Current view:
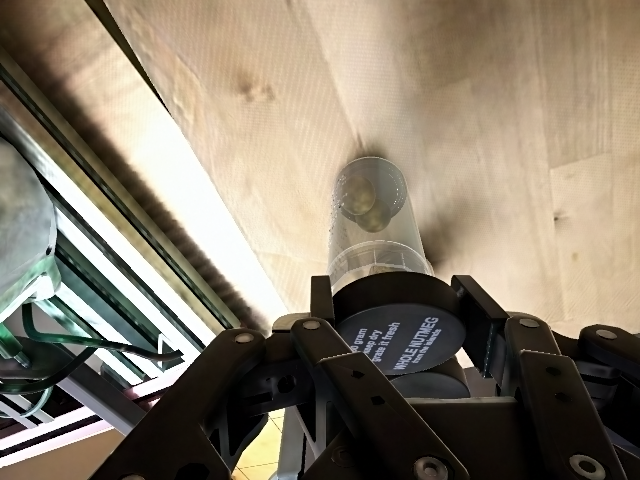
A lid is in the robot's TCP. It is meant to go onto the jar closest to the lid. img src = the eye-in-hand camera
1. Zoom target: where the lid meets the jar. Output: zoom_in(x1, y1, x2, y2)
zoom_in(280, 160, 520, 400)
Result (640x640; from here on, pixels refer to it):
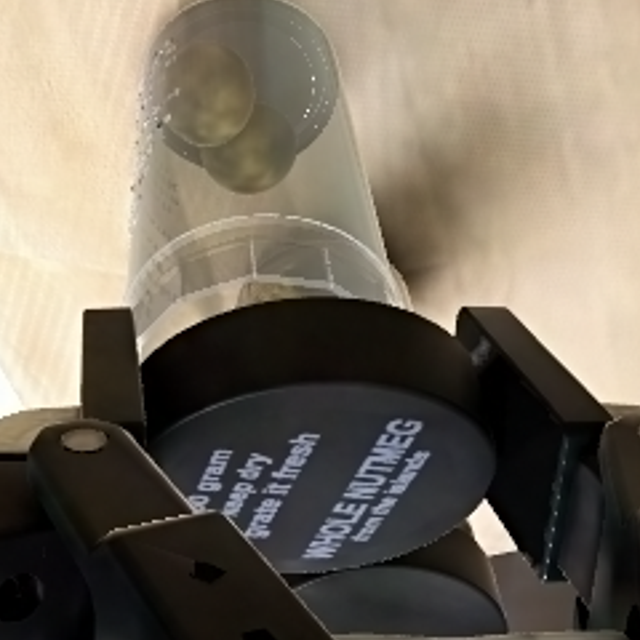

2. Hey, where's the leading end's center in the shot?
(297,407)

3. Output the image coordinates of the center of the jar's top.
(267,387)

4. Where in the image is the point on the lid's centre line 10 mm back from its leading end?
(306,468)

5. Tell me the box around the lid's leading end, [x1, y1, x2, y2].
[122, 295, 476, 496]

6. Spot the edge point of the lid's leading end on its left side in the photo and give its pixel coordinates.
(122,425)

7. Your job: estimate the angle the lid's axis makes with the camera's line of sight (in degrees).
57

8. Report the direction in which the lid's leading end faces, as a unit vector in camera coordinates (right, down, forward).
[0.00, -0.73, 0.69]

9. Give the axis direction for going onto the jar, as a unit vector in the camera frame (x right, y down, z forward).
[0.04, -0.57, 0.82]

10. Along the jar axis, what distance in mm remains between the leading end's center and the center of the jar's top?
12 mm

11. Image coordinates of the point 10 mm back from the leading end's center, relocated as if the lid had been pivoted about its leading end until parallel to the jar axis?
(304,459)

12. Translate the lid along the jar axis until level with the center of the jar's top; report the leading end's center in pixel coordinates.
(290,352)

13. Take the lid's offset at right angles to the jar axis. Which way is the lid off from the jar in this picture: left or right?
right

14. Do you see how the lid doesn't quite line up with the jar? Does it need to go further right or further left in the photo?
It needs to go further left.

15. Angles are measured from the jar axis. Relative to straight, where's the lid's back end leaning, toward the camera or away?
It's leaning away from the camera.

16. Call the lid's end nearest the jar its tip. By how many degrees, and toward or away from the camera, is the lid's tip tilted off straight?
12 degrees, toward the camera.

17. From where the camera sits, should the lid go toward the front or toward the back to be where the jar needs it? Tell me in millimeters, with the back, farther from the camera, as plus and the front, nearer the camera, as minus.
+7 mm

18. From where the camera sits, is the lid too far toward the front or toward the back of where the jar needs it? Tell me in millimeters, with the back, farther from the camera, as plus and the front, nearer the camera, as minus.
-7 mm
